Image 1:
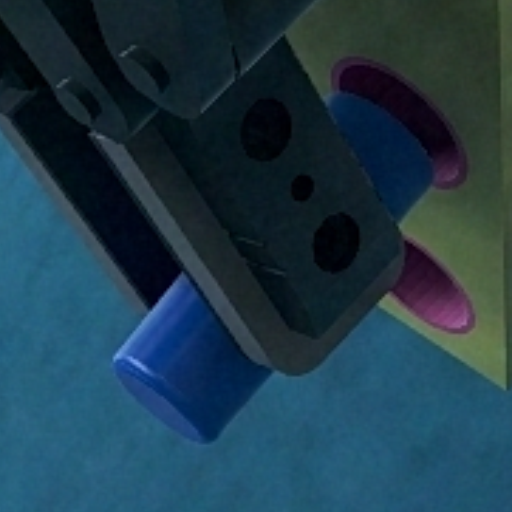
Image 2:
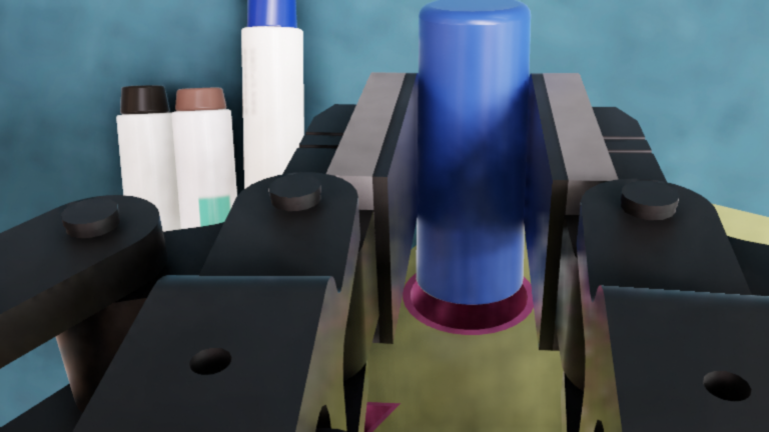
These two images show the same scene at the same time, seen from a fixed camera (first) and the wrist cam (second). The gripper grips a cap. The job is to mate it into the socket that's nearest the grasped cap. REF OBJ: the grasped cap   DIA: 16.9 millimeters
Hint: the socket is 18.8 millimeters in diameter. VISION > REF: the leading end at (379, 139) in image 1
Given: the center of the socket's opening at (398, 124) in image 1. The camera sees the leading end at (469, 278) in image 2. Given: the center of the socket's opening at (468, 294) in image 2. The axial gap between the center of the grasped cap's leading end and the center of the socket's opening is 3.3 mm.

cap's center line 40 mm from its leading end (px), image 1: (173, 388)
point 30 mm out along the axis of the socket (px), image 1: (236, 292)
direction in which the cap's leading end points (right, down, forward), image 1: [0.63, -0.74, 0.24]
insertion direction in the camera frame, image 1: [0.67, -0.68, 0.29]
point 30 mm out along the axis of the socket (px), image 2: (471, 122)
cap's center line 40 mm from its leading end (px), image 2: (474, 25)
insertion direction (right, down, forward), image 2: [0.04, 0.87, 0.49]
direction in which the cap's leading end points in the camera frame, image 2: [0.03, 0.91, 0.41]
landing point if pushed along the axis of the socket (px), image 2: (468, 295)
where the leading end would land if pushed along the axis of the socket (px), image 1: (396, 121)

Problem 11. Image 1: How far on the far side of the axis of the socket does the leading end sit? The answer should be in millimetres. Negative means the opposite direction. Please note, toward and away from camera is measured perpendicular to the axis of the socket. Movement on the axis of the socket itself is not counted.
-0.2

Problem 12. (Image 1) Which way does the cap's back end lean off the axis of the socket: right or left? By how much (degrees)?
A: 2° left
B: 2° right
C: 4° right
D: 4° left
C

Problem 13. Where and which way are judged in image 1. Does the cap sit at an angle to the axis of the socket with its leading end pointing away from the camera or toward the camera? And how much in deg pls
toward, 3°

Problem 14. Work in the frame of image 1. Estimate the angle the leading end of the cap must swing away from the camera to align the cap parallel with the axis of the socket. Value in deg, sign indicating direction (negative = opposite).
3
